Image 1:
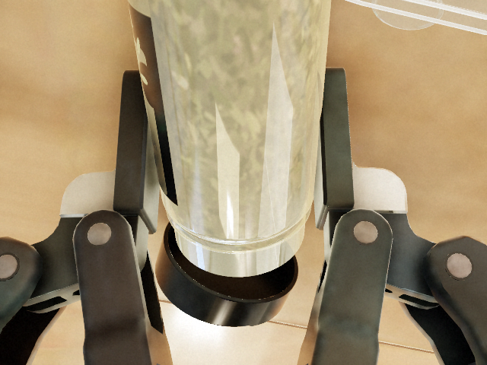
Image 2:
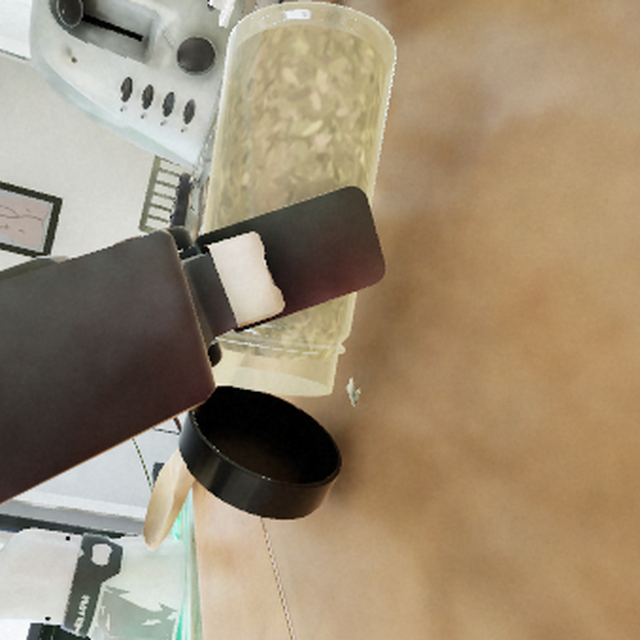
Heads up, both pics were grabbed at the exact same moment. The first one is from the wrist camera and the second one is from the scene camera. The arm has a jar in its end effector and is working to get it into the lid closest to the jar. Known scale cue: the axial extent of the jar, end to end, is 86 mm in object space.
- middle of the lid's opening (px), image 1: (233, 249)
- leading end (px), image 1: (239, 226)
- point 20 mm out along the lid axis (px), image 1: (253, 199)
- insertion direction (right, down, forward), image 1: [-0.31, 0.80, 0.51]
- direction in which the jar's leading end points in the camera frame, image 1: [0.03, 0.77, 0.64]
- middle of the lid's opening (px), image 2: (266, 429)
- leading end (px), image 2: (260, 378)
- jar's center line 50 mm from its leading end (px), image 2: (289, 190)
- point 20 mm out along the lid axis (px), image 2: (292, 368)
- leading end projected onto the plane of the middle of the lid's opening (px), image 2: (243, 420)
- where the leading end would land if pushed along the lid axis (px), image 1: (226, 260)
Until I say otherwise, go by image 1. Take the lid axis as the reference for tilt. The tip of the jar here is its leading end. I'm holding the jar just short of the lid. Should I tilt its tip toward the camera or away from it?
Toward the camera.
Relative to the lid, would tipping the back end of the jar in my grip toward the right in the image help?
Yes
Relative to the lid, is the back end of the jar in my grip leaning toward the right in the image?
No
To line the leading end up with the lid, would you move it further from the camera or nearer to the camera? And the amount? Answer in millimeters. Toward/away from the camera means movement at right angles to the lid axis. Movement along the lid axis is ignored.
further, 6.7 mm
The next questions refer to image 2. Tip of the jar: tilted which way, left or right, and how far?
14° to the right
